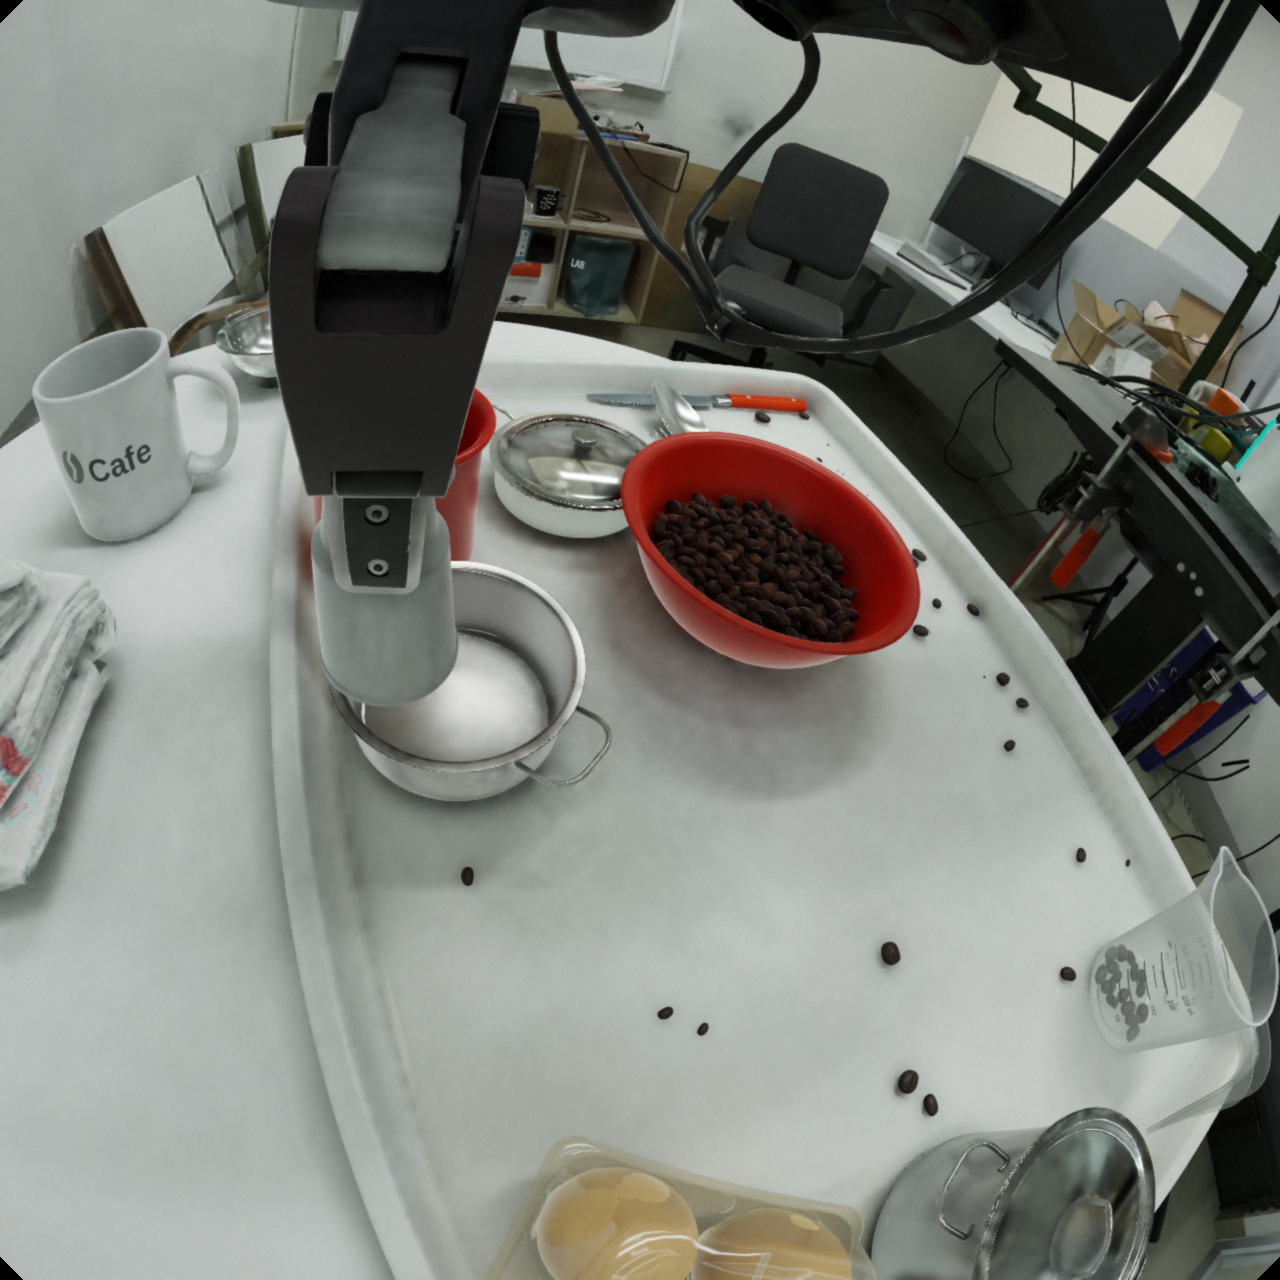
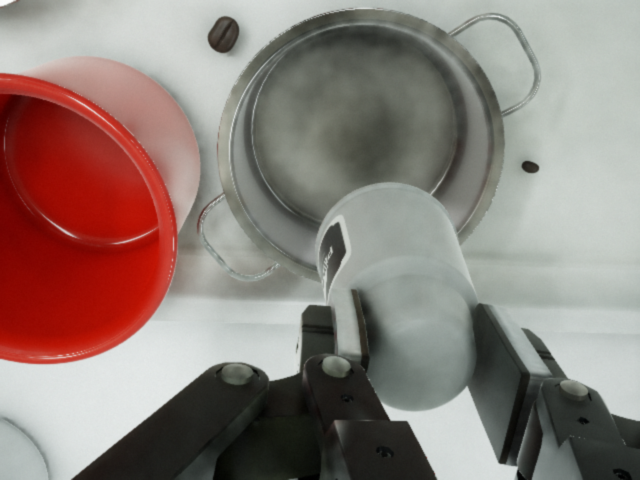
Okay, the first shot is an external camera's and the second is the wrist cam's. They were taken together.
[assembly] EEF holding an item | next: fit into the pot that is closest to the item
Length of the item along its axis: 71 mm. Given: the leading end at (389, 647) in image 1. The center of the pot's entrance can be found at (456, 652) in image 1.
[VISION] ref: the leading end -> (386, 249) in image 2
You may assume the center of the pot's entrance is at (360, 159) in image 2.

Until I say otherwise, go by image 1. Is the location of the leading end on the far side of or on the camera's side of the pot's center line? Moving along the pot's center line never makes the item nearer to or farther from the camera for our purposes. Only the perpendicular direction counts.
camera's side
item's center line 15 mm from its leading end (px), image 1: (386, 618)
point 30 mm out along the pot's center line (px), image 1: (457, 598)
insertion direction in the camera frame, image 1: [-0.24, 0.62, 0.74]
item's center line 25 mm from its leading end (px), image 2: (395, 282)
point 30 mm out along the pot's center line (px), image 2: (367, 186)
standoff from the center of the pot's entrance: 19.7 mm
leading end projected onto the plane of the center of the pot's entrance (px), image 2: (380, 227)
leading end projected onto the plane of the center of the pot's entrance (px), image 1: (393, 681)

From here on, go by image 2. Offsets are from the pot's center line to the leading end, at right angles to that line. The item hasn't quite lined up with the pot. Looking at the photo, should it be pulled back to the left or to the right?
It should be pulled back to the left.

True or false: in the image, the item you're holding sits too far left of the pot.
False

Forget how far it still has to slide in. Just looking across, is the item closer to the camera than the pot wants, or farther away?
farther away
